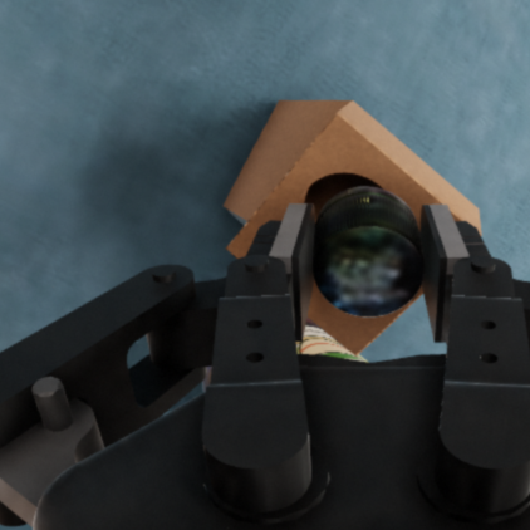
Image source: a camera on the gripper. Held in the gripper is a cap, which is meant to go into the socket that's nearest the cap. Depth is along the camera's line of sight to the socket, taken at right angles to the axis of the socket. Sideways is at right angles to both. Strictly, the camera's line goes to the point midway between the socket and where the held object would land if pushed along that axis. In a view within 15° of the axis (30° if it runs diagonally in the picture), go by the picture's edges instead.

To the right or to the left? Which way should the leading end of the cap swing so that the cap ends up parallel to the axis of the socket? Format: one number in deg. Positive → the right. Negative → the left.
14
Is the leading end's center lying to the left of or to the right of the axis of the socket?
Right
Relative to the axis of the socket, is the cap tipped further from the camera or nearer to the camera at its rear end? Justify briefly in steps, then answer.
Leading end at (366, 231)
20 mm back along its center line: (369, 274)
If it were straight, that would be at (354, 259)
The difference has a component of 8.6 px further from the camera
At about 3.54 px/mm, that's 8.6 / 3.54 = 2.4 mm
Its rear end leans asin(2.4 / 20) = 7° that way, so its leading end points nearer to the camera
So: Further
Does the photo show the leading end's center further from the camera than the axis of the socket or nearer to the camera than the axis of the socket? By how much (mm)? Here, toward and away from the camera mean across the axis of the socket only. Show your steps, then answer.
Leading end at (366, 231), socket at (347, 228)
Gap along the axis ≈ 6.9 mm
Pushed straight in, it lands at (370, 223)
Its miss has a component of 14.2 px nearer to the camera
Scale that way ≈ 3.11 px/mm
Offset = 14.2 / 3.11 = 4.6 mm
So: Nearer, 4.6 mm
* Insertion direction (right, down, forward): [0.17, -0.21, 0.96]
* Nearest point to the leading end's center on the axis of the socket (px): (342, 236)
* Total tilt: 16°
